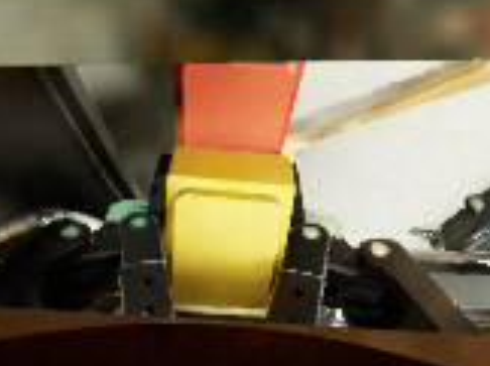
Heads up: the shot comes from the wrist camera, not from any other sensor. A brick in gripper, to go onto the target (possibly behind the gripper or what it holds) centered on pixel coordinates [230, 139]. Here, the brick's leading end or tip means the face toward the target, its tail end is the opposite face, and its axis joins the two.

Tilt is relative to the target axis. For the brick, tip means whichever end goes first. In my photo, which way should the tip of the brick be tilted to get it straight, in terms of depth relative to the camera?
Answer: Toward the camera
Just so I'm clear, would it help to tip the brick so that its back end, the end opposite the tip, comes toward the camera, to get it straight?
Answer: No
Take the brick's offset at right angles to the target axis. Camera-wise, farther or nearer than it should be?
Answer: Farther
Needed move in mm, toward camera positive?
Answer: 27.3 mm
